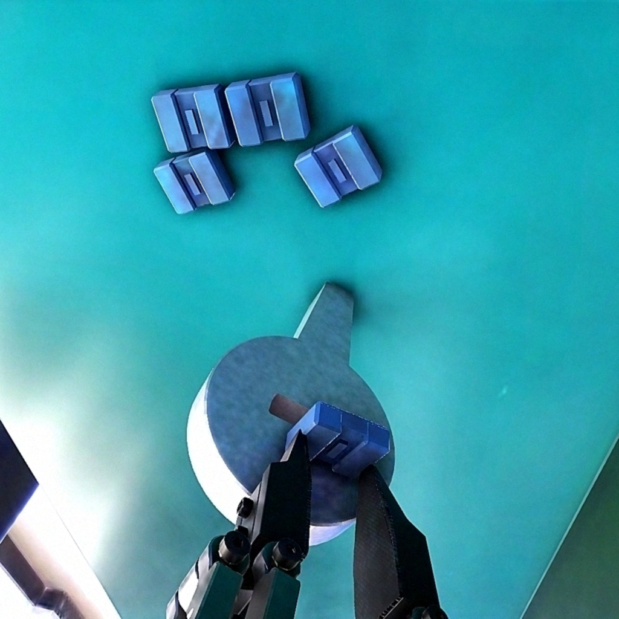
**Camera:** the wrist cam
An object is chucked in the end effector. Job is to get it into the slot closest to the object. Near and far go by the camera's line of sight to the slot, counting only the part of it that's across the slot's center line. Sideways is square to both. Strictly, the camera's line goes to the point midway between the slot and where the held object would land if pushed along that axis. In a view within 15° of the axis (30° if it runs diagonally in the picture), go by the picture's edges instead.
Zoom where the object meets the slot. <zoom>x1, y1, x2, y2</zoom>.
<zoom>210, 320, 440, 550</zoom>
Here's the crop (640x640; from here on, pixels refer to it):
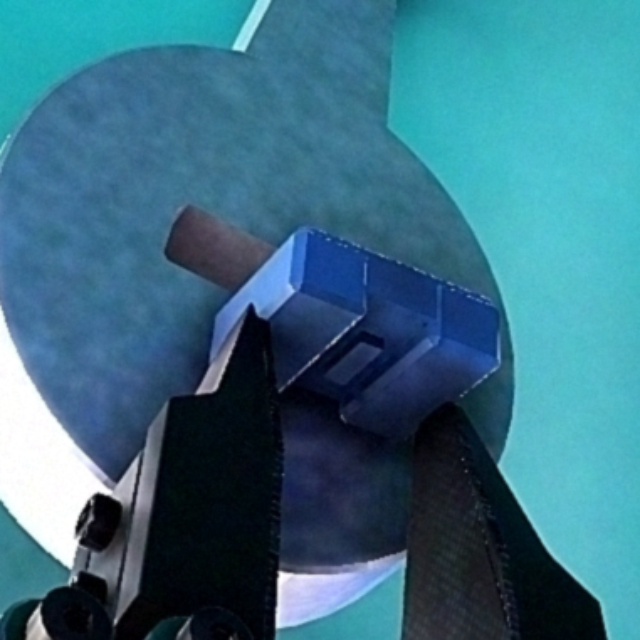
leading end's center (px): [308, 378]
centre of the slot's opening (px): [268, 276]
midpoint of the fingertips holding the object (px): [342, 362]
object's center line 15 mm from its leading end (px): [365, 326]
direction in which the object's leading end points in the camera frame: [-0.47, 0.61, 0.64]
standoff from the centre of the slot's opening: 0.0010 m
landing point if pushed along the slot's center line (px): [305, 381]
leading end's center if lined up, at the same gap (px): [271, 272]
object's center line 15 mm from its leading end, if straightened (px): [363, 323]
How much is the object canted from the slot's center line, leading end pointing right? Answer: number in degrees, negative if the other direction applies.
-1
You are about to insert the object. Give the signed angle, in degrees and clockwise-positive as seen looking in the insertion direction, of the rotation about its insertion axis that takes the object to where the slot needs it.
+7°
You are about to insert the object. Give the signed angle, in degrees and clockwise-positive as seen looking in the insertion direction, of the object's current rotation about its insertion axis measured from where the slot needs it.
-7°
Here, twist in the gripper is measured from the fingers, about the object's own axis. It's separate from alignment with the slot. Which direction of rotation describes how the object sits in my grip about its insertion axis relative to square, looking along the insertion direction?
Counterclockwise
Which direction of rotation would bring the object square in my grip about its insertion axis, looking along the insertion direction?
Clockwise
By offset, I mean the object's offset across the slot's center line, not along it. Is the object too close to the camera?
Yes.
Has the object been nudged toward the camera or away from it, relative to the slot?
Toward it
